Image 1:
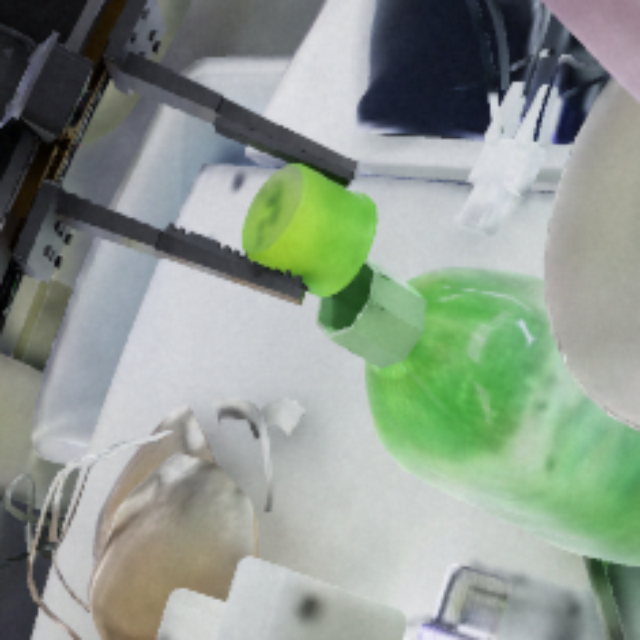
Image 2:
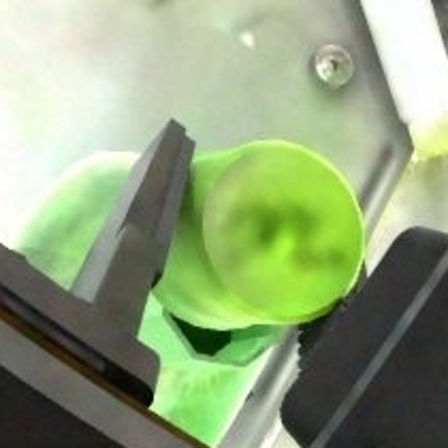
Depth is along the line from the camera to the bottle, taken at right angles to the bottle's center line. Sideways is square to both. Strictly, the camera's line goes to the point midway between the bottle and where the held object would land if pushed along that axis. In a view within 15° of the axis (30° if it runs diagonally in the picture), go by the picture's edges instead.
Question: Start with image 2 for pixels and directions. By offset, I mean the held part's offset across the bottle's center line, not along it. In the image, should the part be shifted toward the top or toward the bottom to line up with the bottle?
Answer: Toward the bottom
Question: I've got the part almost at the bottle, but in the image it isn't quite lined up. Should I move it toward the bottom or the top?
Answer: bottom
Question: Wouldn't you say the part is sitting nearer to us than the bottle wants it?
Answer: Yes
